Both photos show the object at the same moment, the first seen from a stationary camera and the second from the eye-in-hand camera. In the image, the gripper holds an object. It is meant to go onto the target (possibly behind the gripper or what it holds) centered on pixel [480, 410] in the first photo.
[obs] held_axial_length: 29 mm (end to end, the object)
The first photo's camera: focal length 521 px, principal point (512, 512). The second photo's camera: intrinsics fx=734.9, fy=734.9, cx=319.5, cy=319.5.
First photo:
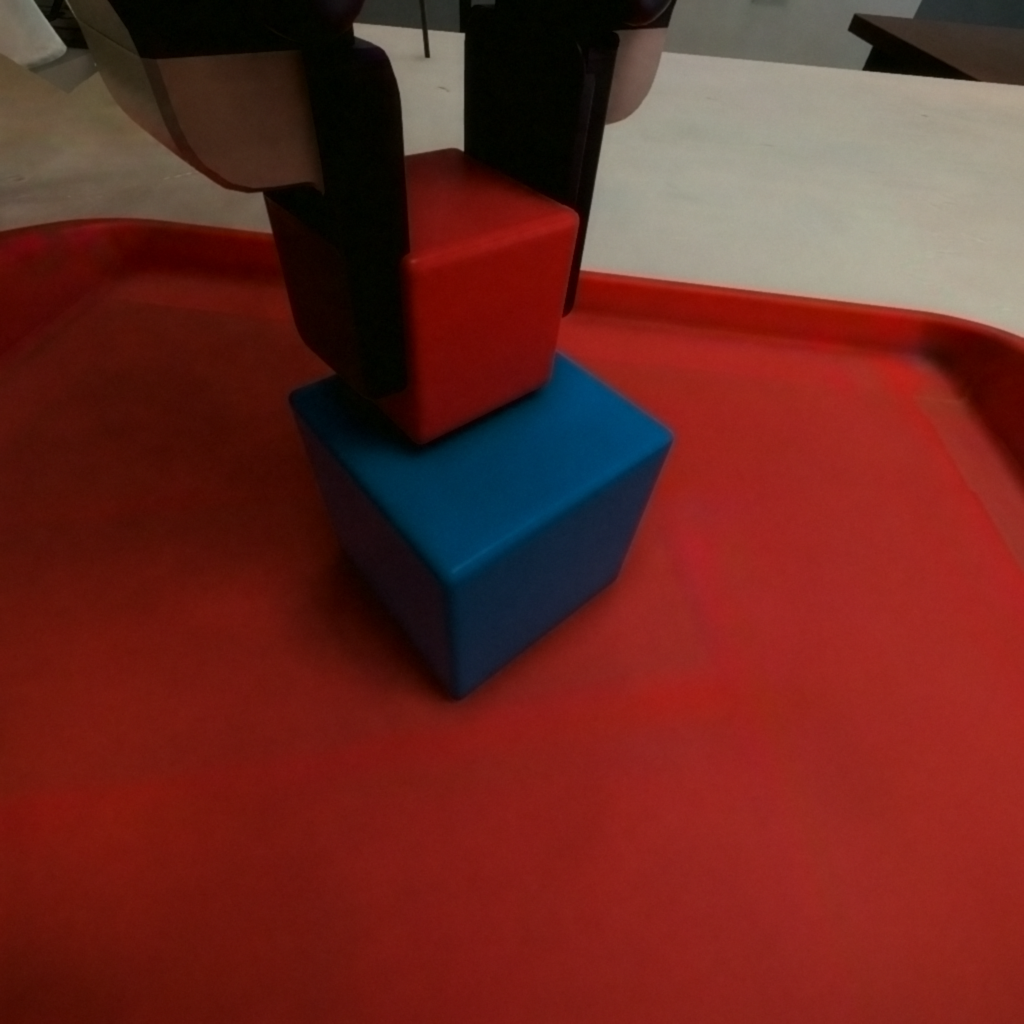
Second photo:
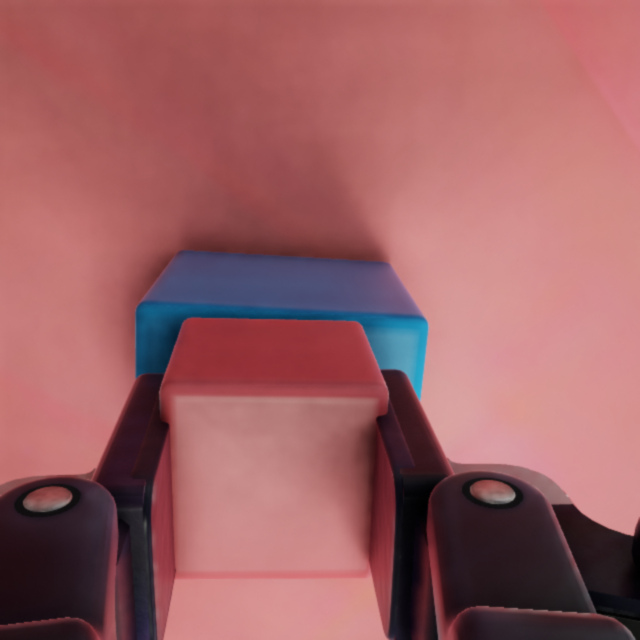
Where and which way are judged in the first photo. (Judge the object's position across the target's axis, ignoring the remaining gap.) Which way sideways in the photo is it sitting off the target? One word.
left
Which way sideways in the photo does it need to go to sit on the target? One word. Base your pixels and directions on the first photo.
right
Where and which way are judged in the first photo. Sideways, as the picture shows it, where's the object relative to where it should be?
Too far left
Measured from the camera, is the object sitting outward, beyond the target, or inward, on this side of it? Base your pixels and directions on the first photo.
Outward
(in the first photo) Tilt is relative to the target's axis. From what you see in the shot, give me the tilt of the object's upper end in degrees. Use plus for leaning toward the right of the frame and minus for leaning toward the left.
2°
